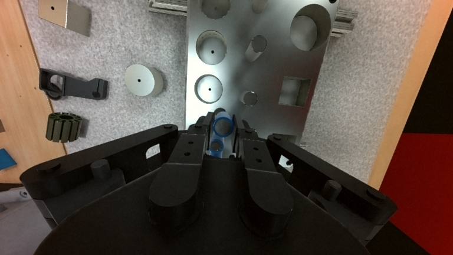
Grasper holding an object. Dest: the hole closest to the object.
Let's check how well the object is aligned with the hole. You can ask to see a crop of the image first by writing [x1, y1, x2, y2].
[200, 70, 300, 170]
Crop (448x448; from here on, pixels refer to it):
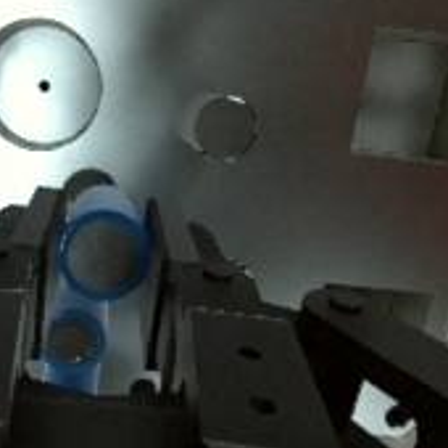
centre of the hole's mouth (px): (90, 197)
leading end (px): (102, 215)
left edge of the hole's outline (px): (61, 197)
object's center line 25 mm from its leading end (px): (102, 227)
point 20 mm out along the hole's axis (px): (87, 209)
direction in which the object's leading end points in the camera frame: [-0.03, -0.19, 0.98]
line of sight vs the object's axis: 7°
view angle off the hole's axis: 10°
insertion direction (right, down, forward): [0.00, -0.27, 0.96]
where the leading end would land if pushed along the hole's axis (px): (103, 204)
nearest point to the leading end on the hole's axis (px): (87, 209)
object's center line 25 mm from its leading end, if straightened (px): (99, 236)

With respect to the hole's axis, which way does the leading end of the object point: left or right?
left

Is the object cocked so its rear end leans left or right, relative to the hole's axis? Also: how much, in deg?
right, 2°

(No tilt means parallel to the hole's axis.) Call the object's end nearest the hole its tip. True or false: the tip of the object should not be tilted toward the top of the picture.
False

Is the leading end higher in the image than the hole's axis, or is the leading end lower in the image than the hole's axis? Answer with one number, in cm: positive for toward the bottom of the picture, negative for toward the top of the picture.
+0.20

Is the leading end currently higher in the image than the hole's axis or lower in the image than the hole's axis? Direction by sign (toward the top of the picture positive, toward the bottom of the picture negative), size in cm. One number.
-0.20
